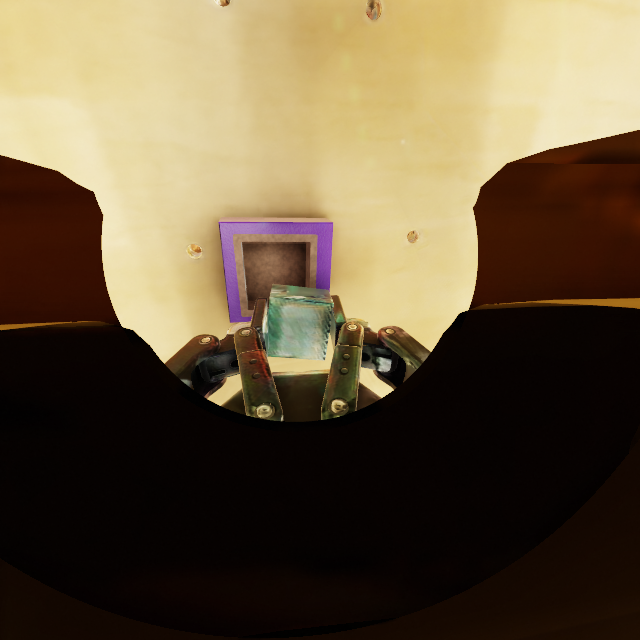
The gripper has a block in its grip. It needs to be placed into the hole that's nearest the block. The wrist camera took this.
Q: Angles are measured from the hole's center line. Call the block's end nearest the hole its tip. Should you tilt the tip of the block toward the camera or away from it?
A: toward

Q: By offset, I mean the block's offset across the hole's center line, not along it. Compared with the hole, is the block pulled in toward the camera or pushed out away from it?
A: Pushed out

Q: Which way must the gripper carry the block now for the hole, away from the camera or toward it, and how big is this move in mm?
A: Toward the camera, 27.1 mm.

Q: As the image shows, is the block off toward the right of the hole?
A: Yes

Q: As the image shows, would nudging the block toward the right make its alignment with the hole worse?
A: Yes

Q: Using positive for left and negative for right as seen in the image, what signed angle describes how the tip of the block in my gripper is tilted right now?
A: -7°

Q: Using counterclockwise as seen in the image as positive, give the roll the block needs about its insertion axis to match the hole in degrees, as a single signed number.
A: 6

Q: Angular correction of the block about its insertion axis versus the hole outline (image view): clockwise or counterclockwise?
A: counterclockwise

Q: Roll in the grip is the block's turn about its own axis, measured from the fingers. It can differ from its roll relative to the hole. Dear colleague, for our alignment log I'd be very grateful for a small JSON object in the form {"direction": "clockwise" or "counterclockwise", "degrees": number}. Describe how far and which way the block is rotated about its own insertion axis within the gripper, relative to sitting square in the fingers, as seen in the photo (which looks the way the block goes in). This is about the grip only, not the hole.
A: {"direction": "clockwise", "degrees": 8}

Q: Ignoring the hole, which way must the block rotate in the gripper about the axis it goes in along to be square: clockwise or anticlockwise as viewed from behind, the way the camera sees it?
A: anticlockwise

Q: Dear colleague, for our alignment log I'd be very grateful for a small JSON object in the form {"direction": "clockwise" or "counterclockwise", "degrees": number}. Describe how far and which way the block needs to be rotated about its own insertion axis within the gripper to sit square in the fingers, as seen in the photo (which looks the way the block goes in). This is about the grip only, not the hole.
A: {"direction": "counterclockwise", "degrees": 8}
